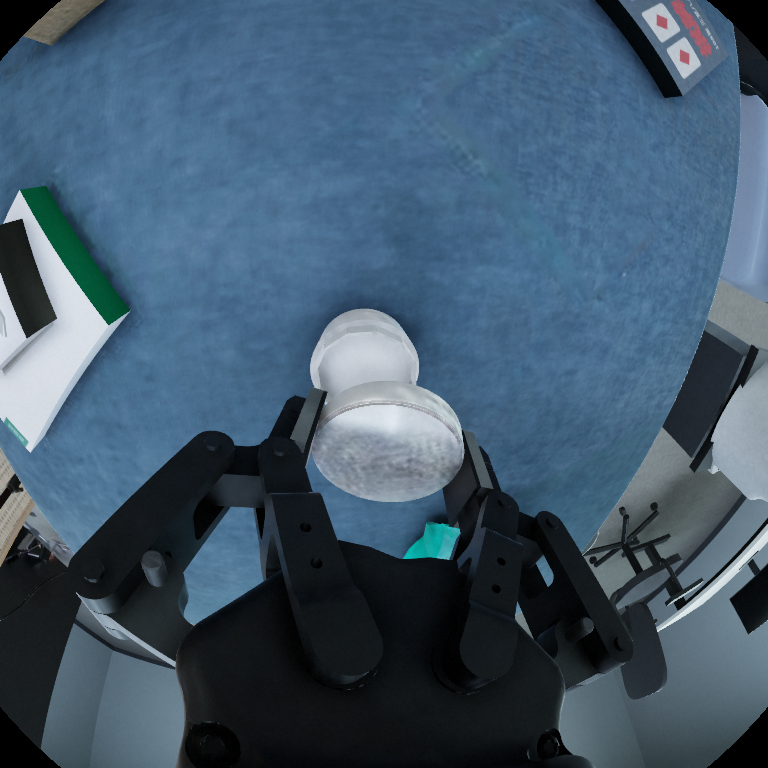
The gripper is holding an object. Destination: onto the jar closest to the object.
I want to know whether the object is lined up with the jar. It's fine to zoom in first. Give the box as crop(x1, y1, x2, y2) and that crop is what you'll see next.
crop(250, 290, 520, 560)
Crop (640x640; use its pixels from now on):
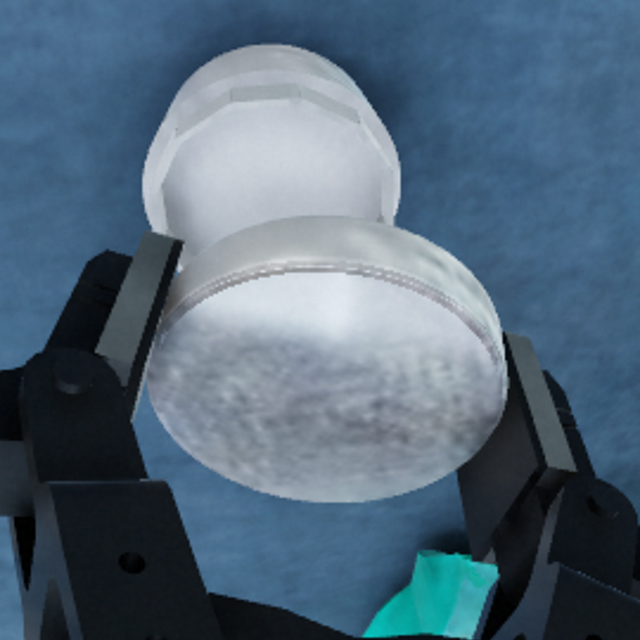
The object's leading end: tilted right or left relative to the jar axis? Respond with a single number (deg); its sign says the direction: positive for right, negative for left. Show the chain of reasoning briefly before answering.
Leading end at (328, 350)
10 mm back along its center line: (325, 396)
If it were straight, that would be at (334, 391)
The difference has a component of 9.4 px left
At about 6.47 px/mm, that's 9.4 / 6.47 = 1.5 mm
Its back end leans asin(1.5 / 10) = 9° that way, so its leading end points right
=> +9
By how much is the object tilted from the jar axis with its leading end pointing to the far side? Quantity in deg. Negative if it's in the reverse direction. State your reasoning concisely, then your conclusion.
If it were straight, the object would be seen about 40° from end-on
It's seen about 46° from end-on
Its back end leans 46 - 40 = 6° to the far side, so its leading end points to the near side
=> -6
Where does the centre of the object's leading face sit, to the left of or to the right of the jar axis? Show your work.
Leading end at (328, 350), jar at (274, 212)
Gap along the axis ≈ 39.0 mm
Pushed straight on, it lands at (311, 227)
Its miss has a component of 35.1 px right
Scale that way ≈ 4.96 px/mm
Offset = 35.1 / 4.96 = 7.1 mm
=> Right
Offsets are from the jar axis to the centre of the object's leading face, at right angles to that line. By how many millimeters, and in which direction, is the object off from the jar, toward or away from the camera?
4.4 mm away from the camera
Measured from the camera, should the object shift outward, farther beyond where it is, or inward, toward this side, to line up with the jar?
Inward
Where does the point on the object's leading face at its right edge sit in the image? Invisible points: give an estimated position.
(500, 347)
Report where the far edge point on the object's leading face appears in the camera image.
(339, 454)
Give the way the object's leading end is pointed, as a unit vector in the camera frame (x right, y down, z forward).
[0.06, -0.60, 0.80]
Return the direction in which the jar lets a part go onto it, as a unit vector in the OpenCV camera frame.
[-0.08, -0.51, 0.86]
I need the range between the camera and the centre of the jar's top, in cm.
16.4 cm
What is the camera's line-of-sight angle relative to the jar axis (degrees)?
30
